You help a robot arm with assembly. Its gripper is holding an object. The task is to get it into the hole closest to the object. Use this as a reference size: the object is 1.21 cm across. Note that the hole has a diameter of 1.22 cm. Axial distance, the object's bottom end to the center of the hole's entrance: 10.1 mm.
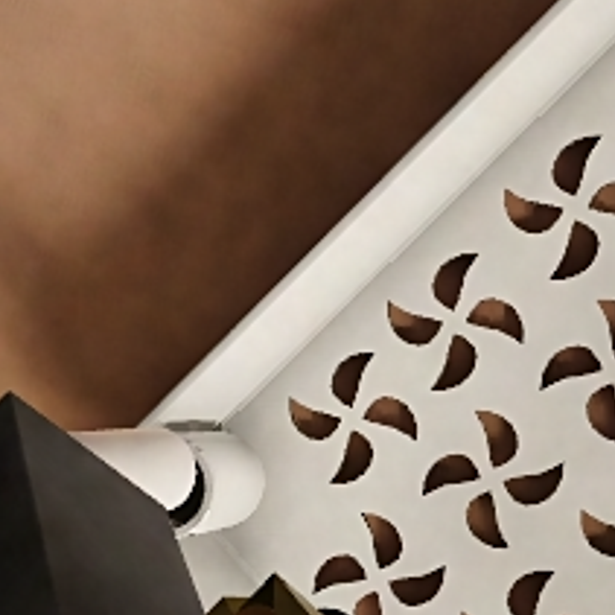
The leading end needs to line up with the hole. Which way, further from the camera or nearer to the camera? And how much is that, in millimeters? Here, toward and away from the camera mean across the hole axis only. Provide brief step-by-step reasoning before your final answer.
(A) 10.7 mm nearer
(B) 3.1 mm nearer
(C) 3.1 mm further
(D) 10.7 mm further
Leading end at (156, 469), hole at (165, 486)
Gap along the axis ≈ 10.1 mm
Pushed straight in, it lands at (182, 467)
Its miss has a component of 19.1 px nearer to the camera
Scale that way ≈ 6.15 px/mm
Offset = 19.1 / 6.15 = 3.1 mm
Answer: C

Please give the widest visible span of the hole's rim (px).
82

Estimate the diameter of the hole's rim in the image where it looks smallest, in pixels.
75

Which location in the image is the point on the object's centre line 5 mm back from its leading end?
(143, 471)

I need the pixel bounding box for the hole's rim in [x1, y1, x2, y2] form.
[127, 446, 203, 527]
